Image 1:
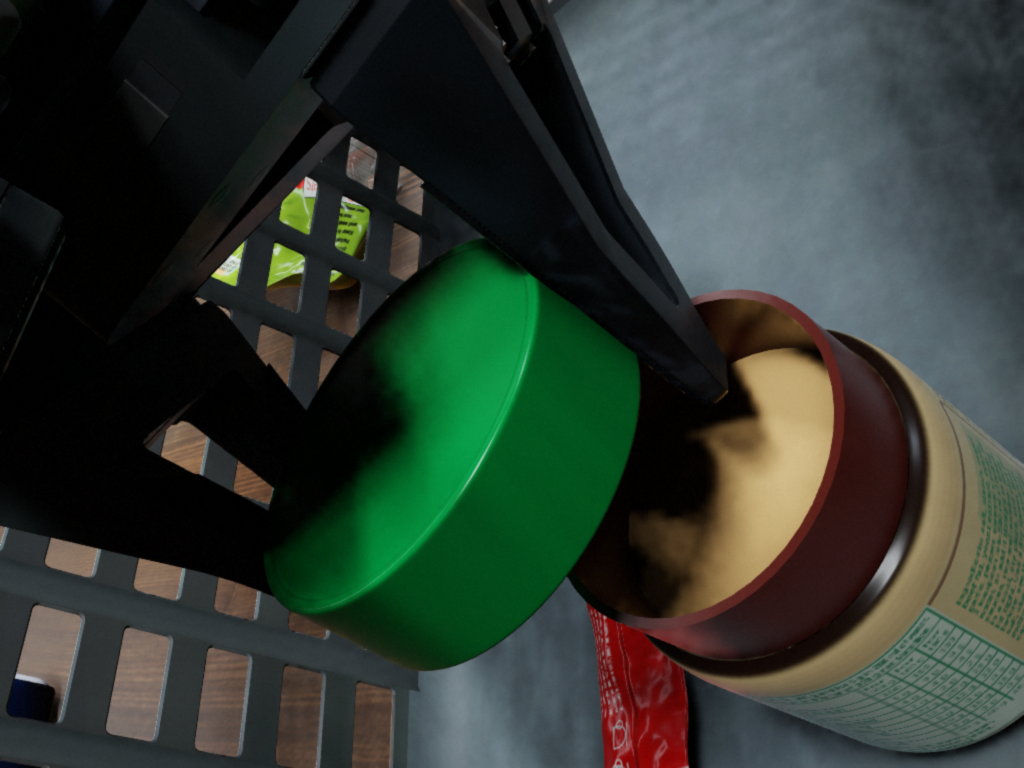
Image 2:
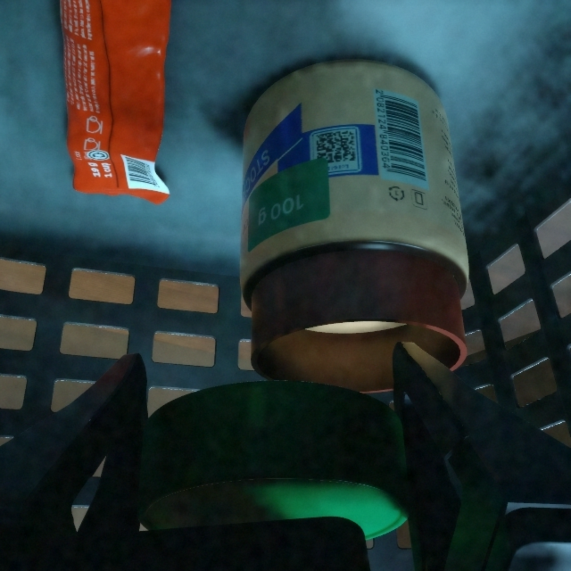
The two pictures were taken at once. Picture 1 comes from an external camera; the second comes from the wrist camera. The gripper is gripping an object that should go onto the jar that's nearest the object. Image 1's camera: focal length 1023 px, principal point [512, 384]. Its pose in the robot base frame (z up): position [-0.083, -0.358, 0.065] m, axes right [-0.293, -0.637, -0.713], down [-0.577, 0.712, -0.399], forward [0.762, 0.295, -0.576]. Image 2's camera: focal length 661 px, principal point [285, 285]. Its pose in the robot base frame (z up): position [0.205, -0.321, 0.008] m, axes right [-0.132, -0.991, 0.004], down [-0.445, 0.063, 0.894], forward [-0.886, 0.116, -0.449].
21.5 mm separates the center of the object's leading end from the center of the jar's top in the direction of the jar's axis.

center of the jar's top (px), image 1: [680, 450]
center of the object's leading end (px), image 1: [488, 474]
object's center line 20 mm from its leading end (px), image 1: [392, 415]
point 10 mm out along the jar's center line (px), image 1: [641, 427]
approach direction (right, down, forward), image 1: [0.71, 0.40, 0.58]
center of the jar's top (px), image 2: [357, 361]
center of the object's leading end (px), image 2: [273, 437]
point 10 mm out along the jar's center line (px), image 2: [359, 396]
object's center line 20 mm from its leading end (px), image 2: [274, 516]
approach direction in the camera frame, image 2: [0.00, -0.89, 0.45]
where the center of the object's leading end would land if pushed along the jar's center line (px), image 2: [273, 358]
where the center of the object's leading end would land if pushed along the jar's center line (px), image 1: [578, 517]
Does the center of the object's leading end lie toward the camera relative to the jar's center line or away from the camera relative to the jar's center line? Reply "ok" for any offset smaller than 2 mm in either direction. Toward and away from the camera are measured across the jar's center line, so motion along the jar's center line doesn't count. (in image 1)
away
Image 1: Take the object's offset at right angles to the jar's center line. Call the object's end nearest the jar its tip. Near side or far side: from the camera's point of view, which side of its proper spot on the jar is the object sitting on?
Far side
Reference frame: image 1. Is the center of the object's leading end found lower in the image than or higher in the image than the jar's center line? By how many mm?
lower, 18.2 mm
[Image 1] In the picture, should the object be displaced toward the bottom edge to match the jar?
No
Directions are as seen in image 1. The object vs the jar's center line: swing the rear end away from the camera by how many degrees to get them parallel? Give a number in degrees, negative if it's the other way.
-6.3
